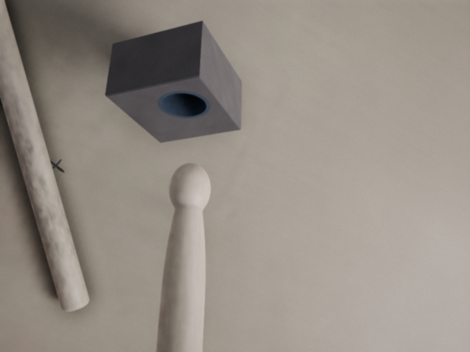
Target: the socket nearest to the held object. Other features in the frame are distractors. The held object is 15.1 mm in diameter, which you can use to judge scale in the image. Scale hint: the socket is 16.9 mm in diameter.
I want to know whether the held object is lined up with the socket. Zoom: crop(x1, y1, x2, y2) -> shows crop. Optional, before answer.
crop(60, 10, 350, 300)
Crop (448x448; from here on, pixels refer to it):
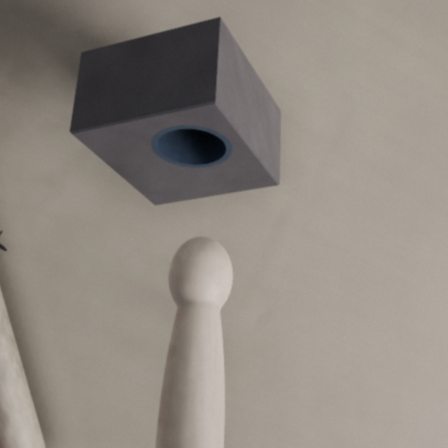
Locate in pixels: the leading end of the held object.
(203, 238)
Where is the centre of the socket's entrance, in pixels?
(191, 147)
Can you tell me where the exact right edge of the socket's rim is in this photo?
(225, 150)
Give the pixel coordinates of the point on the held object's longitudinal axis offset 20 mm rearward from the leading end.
(197, 318)
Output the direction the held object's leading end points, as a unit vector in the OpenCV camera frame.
[0.03, -0.93, 0.37]
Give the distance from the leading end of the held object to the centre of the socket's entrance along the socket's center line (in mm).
23.0
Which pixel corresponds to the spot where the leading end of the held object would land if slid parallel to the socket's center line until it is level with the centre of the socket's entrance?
(208, 155)
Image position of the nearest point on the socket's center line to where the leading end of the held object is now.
(185, 231)
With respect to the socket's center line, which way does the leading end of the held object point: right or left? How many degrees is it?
0°
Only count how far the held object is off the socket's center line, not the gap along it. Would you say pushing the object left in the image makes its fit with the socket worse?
No
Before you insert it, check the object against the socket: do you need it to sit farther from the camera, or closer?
Closer
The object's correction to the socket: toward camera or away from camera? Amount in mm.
Toward camera, 3.1 mm.
